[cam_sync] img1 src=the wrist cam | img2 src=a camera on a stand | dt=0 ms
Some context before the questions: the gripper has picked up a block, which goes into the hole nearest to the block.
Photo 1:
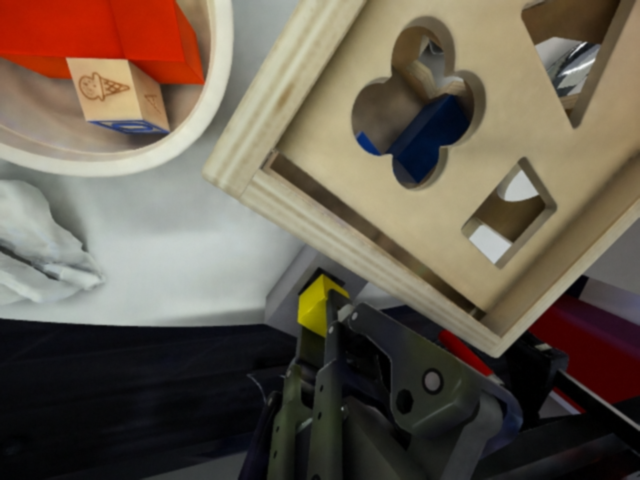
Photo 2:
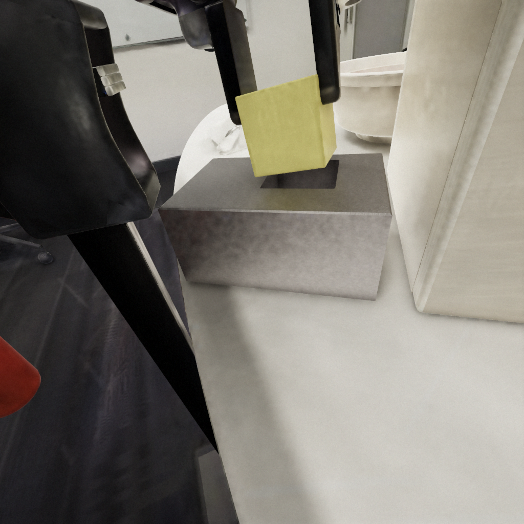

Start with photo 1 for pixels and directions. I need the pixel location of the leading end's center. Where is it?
(323, 294)
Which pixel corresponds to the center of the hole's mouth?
(322, 288)
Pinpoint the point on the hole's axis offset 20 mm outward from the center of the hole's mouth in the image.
(327, 302)
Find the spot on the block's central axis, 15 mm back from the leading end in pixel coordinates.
(324, 306)
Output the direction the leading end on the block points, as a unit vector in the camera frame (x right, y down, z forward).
[-0.04, -0.38, 0.92]
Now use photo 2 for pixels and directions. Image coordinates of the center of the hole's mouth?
(301, 173)
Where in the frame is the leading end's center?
(297, 162)
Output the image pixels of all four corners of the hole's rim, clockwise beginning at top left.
(275, 161), (339, 159), (335, 188), (259, 188)
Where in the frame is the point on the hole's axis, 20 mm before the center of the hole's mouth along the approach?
(300, 125)
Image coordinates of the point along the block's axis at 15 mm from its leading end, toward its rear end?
(291, 125)
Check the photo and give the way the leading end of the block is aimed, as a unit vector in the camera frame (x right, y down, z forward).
[0.23, 0.83, 0.50]
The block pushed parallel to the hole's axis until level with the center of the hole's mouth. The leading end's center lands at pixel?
(297, 174)
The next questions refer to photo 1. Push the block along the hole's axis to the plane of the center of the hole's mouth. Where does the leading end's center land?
(322, 290)
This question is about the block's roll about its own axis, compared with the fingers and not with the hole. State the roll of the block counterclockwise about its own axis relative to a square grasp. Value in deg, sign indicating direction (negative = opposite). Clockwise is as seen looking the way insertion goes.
-5
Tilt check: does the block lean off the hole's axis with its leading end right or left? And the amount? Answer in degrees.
10° right
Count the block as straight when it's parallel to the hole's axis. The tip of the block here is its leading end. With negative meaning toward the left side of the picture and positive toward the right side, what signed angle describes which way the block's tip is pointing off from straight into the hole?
+10°
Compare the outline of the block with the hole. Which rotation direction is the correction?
Counterclockwise
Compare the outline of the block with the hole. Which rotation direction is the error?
Clockwise
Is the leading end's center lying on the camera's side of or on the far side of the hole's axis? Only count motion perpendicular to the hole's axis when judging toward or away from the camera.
Far side
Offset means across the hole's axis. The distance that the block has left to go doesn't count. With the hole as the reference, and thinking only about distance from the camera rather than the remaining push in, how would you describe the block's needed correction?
Closer to the camera
